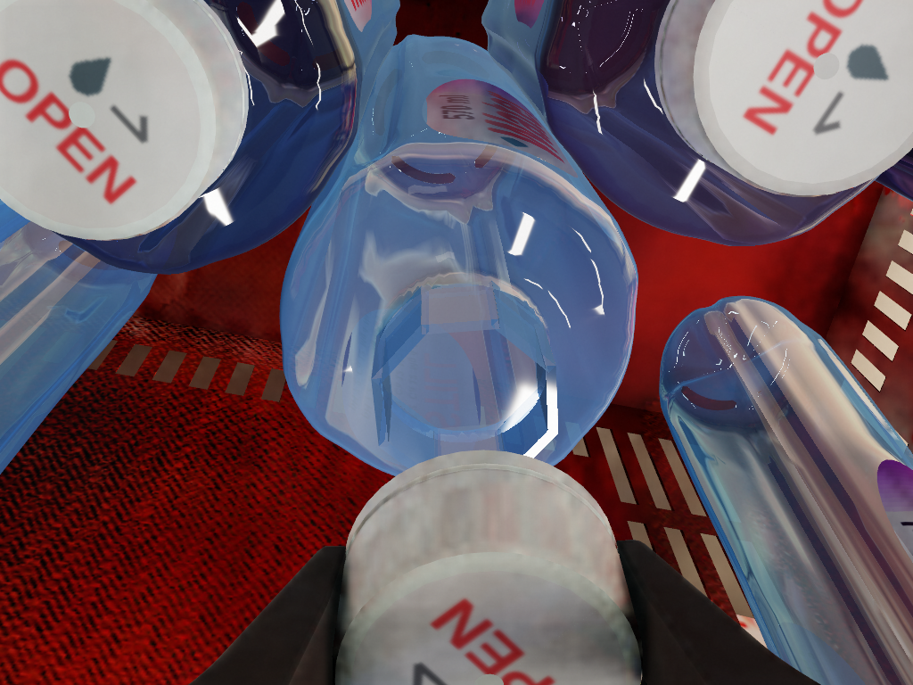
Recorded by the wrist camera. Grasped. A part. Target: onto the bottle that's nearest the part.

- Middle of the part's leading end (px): (480, 568)
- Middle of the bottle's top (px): (466, 406)
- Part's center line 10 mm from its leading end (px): (484, 623)
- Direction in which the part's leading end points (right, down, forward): [-0.02, -0.38, 0.92]
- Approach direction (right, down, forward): [-0.03, -0.38, 0.92]
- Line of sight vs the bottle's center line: 26.3°
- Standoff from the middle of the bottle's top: 24 mm
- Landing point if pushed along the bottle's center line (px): (471, 467)
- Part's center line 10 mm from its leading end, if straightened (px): (485, 623)
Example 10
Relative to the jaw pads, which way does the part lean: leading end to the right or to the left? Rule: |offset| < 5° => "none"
none
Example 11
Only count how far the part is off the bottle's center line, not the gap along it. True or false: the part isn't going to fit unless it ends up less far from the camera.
True
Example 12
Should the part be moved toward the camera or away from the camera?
toward the camera
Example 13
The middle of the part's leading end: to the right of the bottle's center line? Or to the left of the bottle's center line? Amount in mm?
0 mm
